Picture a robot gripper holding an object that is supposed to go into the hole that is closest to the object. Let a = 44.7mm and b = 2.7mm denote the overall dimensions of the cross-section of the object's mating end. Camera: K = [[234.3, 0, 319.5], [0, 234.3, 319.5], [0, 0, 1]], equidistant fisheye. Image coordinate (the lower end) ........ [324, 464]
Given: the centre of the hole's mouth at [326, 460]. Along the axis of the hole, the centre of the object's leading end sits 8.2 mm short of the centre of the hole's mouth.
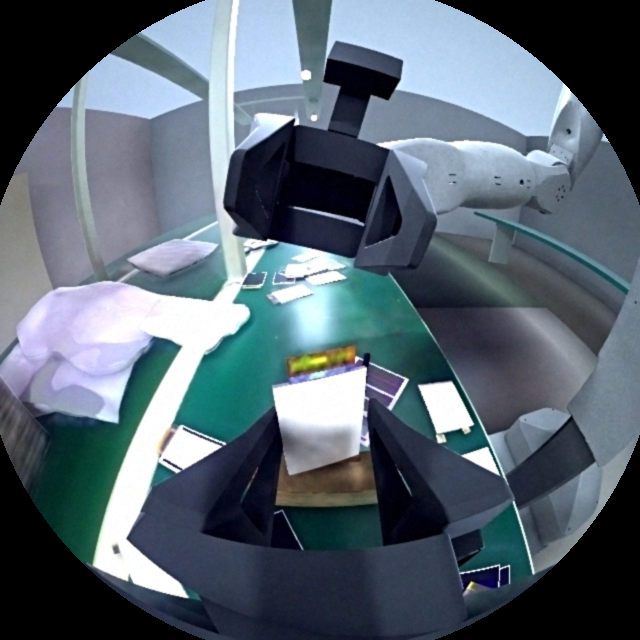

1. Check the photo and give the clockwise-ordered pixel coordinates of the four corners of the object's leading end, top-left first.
[288, 472], [356, 451], [358, 454], [289, 475]

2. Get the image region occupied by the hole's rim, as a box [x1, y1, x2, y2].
[290, 456, 362, 462]

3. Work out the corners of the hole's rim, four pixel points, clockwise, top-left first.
[290, 457], [361, 456], [362, 461], [290, 462]

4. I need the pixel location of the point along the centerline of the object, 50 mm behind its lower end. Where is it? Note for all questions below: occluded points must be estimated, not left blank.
[323, 400]

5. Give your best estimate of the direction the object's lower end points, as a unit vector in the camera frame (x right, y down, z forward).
[0.02, 0.95, 0.31]

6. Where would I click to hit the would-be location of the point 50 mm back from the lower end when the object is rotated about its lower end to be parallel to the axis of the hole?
[324, 422]

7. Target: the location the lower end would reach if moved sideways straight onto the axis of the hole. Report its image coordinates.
[326, 455]

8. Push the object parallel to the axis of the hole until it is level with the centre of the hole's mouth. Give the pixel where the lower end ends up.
[324, 468]

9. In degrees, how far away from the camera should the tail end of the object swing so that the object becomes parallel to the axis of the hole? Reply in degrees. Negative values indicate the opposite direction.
-16

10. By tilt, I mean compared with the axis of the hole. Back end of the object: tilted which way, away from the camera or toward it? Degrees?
Away from the camera, 16°

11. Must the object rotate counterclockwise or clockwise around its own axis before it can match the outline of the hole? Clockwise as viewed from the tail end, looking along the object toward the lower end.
Clockwise

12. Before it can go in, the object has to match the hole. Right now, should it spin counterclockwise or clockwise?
clockwise

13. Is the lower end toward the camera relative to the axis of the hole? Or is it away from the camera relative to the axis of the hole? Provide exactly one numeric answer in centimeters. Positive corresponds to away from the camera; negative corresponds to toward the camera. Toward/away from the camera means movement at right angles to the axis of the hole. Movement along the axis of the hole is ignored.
-0.6

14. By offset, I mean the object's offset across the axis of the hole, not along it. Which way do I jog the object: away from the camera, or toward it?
away

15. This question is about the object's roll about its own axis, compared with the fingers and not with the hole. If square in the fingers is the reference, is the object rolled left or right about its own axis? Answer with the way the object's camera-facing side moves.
Right
